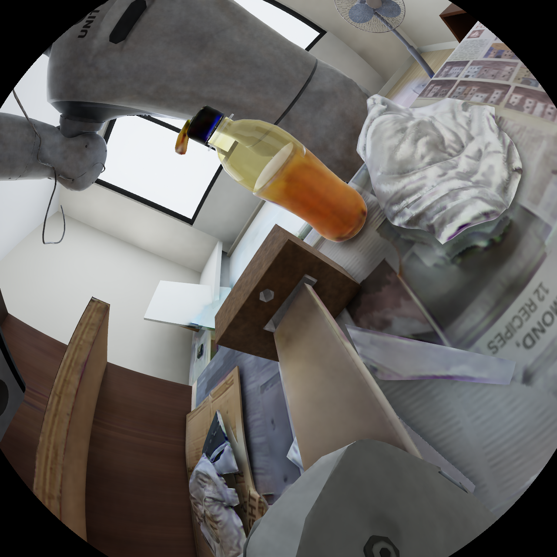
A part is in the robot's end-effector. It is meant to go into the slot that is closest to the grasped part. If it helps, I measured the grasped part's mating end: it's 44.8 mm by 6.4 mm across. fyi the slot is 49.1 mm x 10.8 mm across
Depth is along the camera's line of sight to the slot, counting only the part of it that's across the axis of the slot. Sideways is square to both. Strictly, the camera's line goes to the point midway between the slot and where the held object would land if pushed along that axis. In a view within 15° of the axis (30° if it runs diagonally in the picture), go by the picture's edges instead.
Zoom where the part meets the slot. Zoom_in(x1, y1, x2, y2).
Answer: zoom_in(210, 220, 440, 450)
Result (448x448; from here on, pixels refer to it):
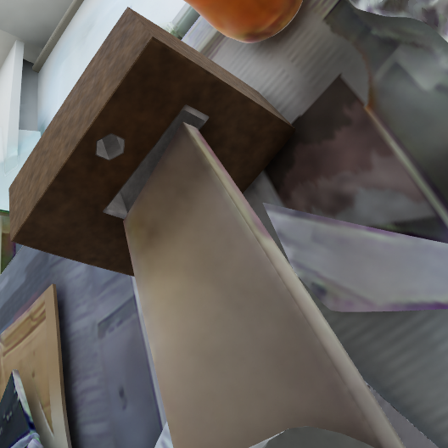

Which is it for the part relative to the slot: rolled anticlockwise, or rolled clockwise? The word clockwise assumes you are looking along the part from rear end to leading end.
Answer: anticlockwise

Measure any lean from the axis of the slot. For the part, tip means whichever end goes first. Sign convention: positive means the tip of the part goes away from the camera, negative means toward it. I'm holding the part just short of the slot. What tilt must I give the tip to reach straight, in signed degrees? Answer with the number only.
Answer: -11

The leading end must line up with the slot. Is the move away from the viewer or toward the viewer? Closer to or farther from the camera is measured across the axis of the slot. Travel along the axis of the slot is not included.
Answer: toward

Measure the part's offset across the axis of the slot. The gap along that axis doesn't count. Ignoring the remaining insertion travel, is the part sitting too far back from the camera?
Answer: Yes.

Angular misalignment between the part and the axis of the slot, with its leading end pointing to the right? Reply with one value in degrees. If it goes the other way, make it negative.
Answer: +2

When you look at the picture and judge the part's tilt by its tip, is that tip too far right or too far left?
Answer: The tip is too far right.
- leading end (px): (158, 175)
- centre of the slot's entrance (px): (154, 166)
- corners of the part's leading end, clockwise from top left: (182, 120), (197, 128), (136, 224), (122, 218)
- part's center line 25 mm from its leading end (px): (173, 212)
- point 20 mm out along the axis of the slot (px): (171, 202)
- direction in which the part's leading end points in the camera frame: [-0.14, -0.35, 0.93]
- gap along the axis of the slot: 2.9 mm
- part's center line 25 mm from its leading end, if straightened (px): (180, 221)
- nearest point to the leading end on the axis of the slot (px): (156, 171)
